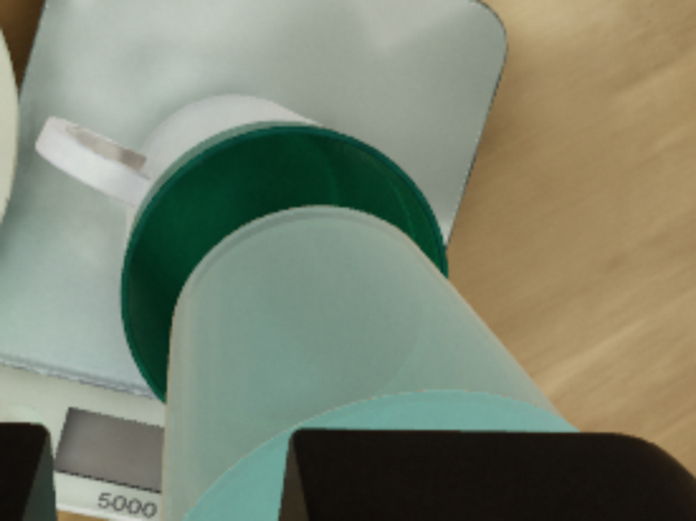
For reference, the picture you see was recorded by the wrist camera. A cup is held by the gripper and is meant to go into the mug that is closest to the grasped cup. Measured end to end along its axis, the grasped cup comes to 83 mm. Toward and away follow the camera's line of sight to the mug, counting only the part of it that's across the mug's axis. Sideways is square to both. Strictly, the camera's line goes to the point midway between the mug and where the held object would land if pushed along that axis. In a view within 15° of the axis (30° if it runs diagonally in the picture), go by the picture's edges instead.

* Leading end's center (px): (305, 320)
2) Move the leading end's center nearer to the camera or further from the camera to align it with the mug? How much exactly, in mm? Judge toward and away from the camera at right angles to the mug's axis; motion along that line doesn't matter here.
Nearer, 0.1 mm
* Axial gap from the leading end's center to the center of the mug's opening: 18.9 mm
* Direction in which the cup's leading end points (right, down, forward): [-0.16, -0.38, 0.91]
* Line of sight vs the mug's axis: 20°
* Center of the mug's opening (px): (288, 291)
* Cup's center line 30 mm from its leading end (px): (339, 418)
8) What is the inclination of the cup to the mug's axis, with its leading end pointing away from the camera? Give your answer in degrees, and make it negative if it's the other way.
-15
